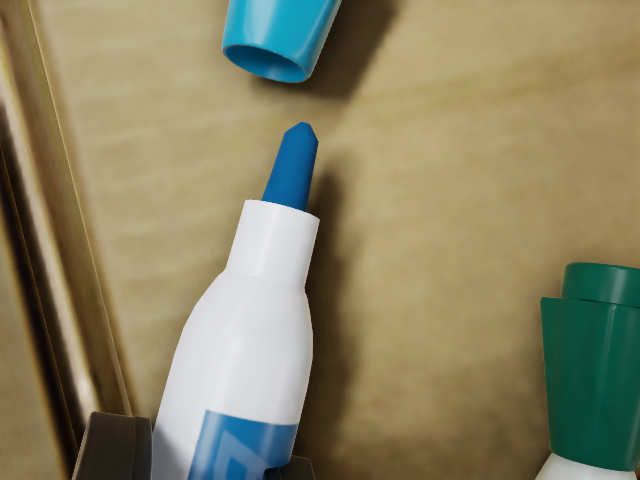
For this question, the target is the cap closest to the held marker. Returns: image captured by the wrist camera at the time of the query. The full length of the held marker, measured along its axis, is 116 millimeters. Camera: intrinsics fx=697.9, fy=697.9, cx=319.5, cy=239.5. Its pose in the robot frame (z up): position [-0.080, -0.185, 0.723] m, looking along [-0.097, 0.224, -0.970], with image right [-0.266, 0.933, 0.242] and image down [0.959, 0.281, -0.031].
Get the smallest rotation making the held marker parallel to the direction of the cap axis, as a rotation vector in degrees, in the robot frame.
[0, 1, -1]
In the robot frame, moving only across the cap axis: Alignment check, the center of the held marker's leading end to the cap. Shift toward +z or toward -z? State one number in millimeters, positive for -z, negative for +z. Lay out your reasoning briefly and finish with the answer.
Move to the right ≈ -7.2 mm, along [0.00, 0.99, 0.12]
Move further from the camera ≈ 0.8 mm, along [0.00, 0.12, -0.99]
z: -7.2 × 0.12 + 0.8 × -0.99 = -1.7 mm
=> 1.7
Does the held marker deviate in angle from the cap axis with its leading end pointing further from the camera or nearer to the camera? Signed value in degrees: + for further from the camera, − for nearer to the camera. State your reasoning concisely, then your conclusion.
If it were straight, the held marker would be seen about 76° from end-on
It's seen about 75° from end-on
Its tail end leans 76 - 75 = 1° nearer to the camera, so its leading end points further from the camera
=> 1
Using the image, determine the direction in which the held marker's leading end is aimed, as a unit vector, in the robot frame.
[-1.00, -0.02, -0.02]
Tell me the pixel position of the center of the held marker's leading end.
(304, 124)
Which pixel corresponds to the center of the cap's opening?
(265, 64)
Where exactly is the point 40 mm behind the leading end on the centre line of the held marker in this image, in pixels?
(227, 424)
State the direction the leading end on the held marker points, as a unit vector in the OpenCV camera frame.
[0.24, -0.96, 0.11]
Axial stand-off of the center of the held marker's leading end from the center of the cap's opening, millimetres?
6.4 mm
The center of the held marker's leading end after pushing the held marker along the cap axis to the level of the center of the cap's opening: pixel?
(317, 78)
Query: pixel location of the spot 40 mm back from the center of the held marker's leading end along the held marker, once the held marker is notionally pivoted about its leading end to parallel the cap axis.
(220, 421)
